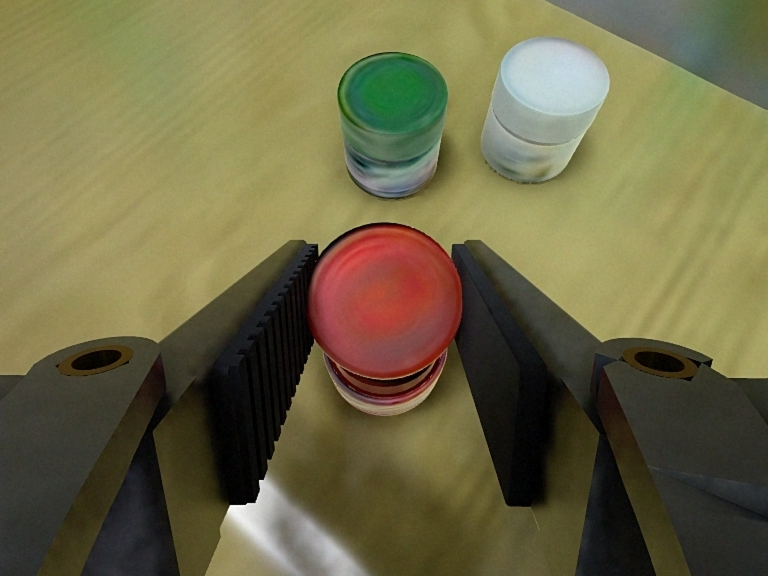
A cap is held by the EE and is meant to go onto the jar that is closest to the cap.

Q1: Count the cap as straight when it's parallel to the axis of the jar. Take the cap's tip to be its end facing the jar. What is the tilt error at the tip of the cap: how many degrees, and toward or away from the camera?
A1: 13° away from the camera
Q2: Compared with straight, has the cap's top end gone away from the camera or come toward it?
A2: Toward
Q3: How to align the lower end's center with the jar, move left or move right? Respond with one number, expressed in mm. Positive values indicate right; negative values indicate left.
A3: 0.1
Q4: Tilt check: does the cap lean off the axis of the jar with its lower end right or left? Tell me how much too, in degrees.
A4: Right, 1°
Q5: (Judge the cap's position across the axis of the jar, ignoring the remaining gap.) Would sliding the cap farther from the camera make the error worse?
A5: Yes
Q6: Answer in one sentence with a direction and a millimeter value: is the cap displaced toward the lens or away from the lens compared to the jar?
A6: It is displaced 3.7 mm away from the lens.
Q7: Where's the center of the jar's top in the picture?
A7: (385, 328)
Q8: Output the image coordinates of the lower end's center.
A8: (384, 305)
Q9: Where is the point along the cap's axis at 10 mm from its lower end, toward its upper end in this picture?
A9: (383, 298)
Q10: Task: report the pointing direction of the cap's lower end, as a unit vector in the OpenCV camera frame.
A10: [0.02, 0.18, 0.98]
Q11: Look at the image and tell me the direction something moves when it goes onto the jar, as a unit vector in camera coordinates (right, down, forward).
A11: [0.00, 0.40, 0.92]
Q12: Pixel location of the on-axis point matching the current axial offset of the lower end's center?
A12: (385, 321)
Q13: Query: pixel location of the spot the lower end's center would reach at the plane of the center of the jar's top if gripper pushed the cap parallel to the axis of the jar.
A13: (384, 314)
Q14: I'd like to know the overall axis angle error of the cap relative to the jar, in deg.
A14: 13°
